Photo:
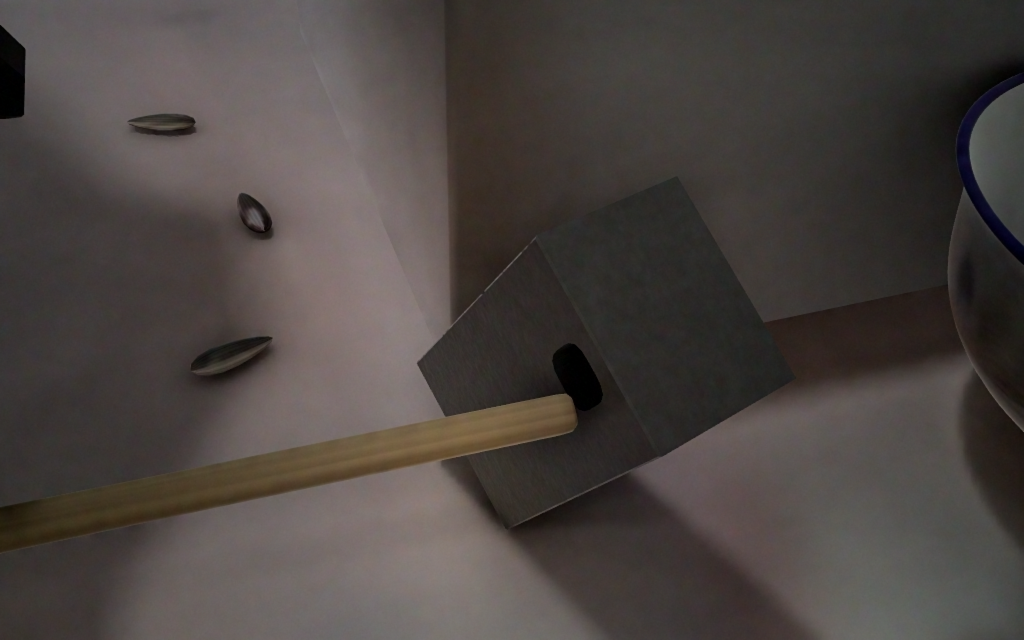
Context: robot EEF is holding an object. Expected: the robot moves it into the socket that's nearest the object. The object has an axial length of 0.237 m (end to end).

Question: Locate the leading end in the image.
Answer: (573, 411)
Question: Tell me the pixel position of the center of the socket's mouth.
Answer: (576, 377)
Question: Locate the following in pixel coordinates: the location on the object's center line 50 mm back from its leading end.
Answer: (288, 471)
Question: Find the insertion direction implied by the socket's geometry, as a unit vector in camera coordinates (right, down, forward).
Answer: [0.80, -0.37, 0.48]
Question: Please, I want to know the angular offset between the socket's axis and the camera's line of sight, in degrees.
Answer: 60 deg
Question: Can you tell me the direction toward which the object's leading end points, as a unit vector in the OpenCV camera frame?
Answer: [0.96, -0.18, 0.20]
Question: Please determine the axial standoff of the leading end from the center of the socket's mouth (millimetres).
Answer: 2.2 mm
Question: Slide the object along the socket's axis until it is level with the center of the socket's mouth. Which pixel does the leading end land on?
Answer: (583, 406)
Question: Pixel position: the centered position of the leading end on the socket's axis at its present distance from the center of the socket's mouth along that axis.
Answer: (567, 382)
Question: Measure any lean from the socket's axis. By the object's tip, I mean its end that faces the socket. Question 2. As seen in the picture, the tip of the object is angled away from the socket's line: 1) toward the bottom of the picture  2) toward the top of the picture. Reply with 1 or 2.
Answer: 1
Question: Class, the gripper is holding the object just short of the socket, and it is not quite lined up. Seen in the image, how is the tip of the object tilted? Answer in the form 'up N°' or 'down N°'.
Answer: down 15°
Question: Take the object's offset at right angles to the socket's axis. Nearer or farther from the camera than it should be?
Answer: farther
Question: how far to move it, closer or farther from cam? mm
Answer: closer, 2.6 mm
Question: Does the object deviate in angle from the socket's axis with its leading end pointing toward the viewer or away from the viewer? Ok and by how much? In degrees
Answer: Toward, 15 deg
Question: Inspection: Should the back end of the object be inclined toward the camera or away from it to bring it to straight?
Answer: The back end should be inclined 15° toward the camera.
